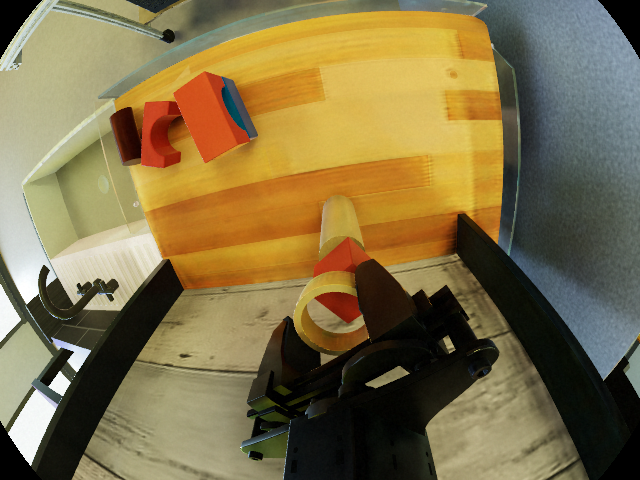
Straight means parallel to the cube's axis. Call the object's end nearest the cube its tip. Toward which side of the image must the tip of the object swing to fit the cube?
Left

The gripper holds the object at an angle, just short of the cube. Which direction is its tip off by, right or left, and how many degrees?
Right, 5 degrees

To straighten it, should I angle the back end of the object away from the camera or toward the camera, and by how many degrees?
Away from the camera, 10 degrees

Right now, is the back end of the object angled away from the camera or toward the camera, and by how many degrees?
Toward the camera, 10 degrees

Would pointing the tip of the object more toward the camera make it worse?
No

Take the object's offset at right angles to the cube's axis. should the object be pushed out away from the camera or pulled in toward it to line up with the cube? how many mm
pulled in toward the camera, 1.6 mm

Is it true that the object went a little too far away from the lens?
Yes

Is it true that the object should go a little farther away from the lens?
No

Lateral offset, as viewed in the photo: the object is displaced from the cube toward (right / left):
Left

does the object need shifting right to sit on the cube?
yes

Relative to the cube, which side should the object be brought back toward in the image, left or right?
Right
